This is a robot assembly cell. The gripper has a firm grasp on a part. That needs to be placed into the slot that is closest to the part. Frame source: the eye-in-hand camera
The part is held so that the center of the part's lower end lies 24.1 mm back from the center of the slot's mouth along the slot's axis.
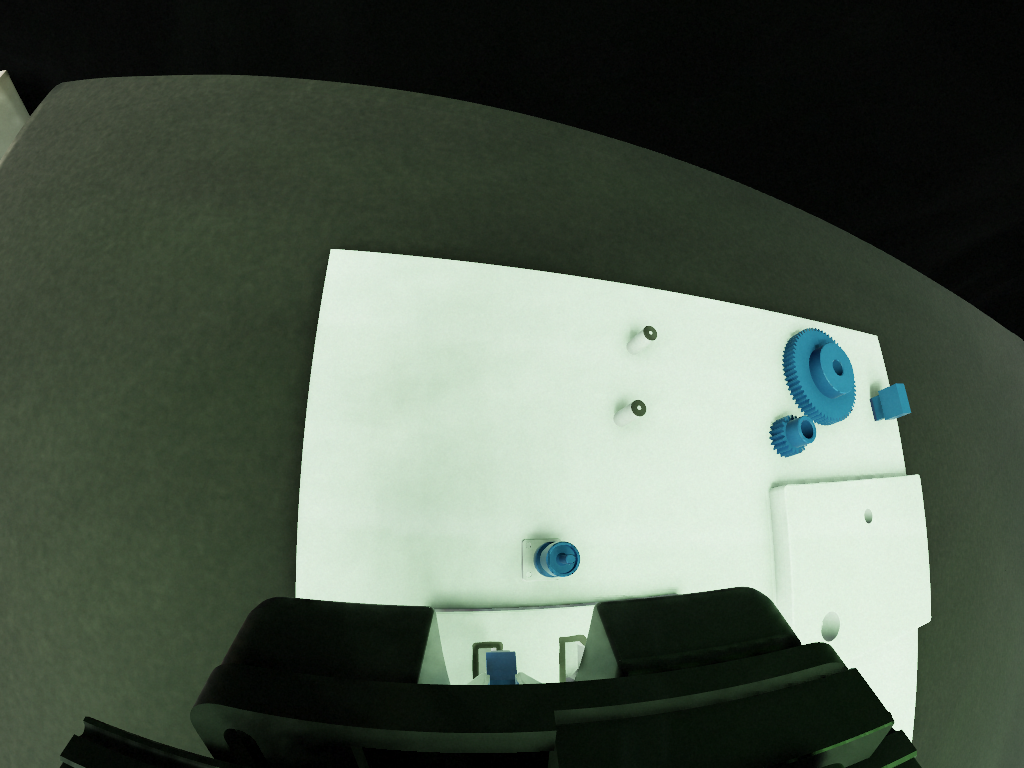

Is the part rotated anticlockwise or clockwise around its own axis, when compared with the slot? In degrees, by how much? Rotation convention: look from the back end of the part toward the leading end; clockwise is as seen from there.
Anticlockwise, 1.0 deg
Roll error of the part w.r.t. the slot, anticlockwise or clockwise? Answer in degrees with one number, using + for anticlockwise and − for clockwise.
1.0
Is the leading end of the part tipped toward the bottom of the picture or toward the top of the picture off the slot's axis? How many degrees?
Up, 0.4 deg
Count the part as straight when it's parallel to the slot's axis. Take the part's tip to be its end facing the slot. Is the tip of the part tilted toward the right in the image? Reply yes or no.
yes
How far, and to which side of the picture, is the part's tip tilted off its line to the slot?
12.4° to the right
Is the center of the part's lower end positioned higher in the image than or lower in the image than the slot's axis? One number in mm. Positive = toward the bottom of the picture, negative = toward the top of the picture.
-3.8
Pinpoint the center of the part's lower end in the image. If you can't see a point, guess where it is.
[501, 675]
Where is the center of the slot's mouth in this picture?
[488, 671]
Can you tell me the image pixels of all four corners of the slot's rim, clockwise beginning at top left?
[478, 648], [497, 647], [497, 693], [478, 694]
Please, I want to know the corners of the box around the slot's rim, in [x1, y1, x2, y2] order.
[478, 647, 497, 694]
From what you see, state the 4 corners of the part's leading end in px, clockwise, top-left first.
[490, 650], [509, 650], [511, 699], [492, 700]
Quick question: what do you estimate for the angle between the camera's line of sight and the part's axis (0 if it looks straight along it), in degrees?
13.7 deg
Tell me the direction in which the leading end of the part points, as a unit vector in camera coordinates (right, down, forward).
[-0.04, 0.33, 0.94]
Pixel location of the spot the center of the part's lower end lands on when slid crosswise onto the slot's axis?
[502, 685]
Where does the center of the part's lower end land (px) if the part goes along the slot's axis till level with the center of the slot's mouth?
[486, 662]
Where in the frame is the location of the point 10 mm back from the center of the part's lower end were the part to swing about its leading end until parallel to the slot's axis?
[508, 681]
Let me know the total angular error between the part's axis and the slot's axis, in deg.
12.5 deg
